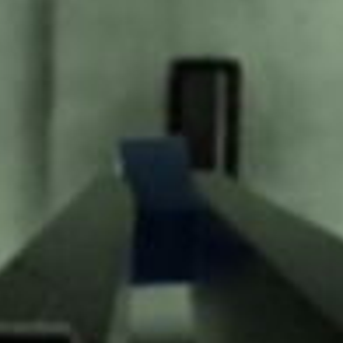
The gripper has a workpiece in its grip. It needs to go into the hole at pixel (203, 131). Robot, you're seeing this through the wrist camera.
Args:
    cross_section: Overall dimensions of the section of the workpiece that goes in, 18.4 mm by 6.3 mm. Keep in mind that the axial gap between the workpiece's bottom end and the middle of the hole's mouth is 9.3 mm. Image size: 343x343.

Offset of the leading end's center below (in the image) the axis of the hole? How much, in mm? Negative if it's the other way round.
8.3
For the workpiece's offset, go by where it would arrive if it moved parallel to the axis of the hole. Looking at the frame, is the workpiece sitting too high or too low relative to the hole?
Too low
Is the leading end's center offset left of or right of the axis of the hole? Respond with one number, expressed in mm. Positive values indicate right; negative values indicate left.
-10.4
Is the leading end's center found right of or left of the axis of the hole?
Left
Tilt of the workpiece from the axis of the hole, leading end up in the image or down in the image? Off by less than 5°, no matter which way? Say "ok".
Up
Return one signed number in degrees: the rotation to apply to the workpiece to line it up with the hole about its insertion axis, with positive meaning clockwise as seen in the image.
3
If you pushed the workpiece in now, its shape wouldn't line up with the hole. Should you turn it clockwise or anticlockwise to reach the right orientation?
Turn it clockwise.
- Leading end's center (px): (143, 191)
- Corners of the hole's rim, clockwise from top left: (182, 71), (227, 72), (223, 190), (178, 190)
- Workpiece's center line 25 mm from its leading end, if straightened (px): (159, 222)
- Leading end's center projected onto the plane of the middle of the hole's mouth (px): (139, 183)
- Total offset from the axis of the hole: 13.3 mm
